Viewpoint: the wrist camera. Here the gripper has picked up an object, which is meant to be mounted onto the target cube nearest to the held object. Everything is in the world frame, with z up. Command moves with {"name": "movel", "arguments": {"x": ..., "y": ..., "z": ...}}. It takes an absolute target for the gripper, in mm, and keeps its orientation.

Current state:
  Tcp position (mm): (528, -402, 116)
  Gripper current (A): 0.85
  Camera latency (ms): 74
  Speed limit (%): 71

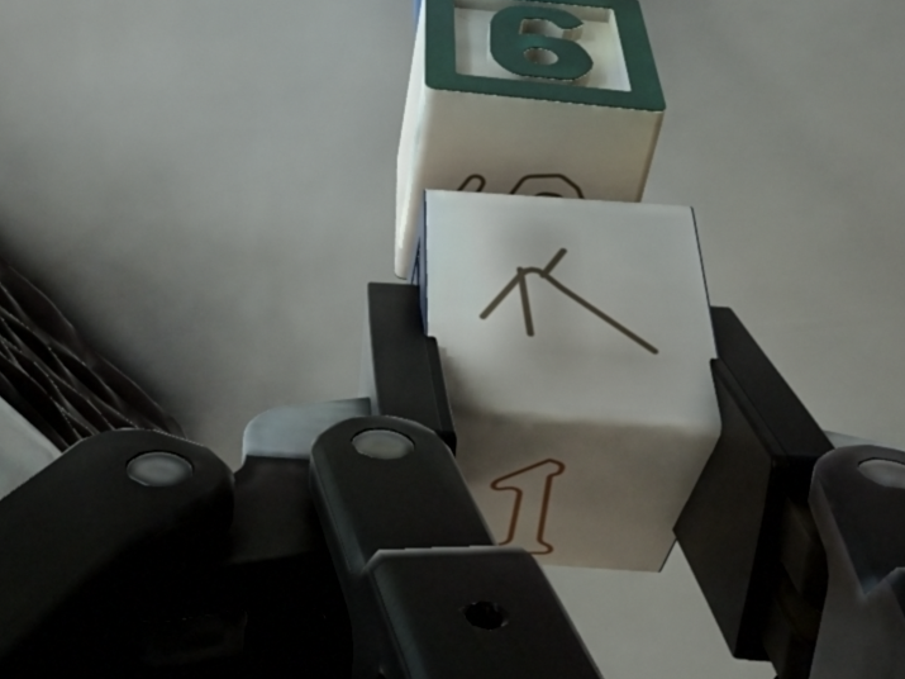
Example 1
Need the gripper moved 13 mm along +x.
{"name": "movel", "arguments": {"x": 541, "y": -402, "z": 116}}
